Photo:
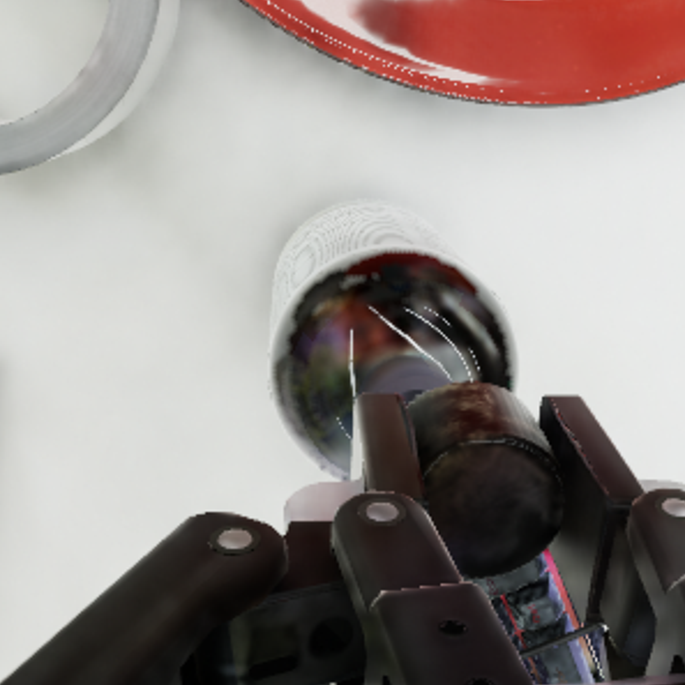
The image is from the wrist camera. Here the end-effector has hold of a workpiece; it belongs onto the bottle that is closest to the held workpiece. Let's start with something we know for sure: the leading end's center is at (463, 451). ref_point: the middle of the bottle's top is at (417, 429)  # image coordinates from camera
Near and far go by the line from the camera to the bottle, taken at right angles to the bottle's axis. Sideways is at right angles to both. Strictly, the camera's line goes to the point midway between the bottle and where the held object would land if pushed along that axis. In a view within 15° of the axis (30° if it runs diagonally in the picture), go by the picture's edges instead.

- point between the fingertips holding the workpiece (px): (463, 442)
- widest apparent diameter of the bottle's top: 112 px
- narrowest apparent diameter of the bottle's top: 104 px
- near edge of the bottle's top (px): (396, 379)
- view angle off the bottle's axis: 22°
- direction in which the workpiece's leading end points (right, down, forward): [-0.01, -0.41, 0.91]
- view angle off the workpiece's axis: 30°
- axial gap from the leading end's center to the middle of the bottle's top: 26 mm
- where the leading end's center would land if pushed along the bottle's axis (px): (440, 401)
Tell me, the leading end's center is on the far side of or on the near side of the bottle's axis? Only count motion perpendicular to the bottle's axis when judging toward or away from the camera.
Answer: near side
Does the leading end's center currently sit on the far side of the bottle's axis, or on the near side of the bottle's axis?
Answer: near side
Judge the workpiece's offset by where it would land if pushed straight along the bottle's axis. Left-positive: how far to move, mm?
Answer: 6 mm
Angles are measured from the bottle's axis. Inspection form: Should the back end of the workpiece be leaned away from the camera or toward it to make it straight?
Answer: The back end should be leaned 6° toward the camera.
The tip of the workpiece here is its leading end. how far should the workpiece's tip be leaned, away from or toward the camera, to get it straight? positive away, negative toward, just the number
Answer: +6°
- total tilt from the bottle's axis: 6°
